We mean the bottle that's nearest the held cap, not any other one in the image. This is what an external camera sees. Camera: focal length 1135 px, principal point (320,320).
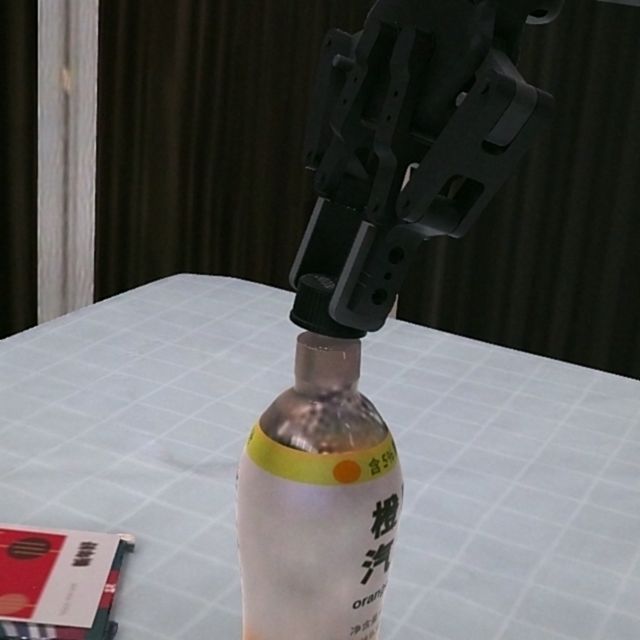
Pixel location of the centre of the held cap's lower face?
(327,325)
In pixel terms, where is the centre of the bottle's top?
(329,340)
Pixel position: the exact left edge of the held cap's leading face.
(288,317)
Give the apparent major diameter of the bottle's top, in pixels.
65
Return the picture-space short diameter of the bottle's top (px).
23
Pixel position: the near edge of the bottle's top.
(328,352)
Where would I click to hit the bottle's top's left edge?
(296,337)
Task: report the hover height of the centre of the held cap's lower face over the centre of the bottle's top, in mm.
5.3
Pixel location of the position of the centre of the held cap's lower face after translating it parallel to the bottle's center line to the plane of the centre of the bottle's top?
(326,338)
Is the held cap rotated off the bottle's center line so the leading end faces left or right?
Left
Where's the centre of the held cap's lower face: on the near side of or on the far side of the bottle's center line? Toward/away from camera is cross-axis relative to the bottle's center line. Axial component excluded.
Far side
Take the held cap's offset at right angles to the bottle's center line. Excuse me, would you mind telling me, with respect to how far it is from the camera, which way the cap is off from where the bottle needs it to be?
Too far from the camera
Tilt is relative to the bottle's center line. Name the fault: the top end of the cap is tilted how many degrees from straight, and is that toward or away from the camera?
5 degrees away from the camera
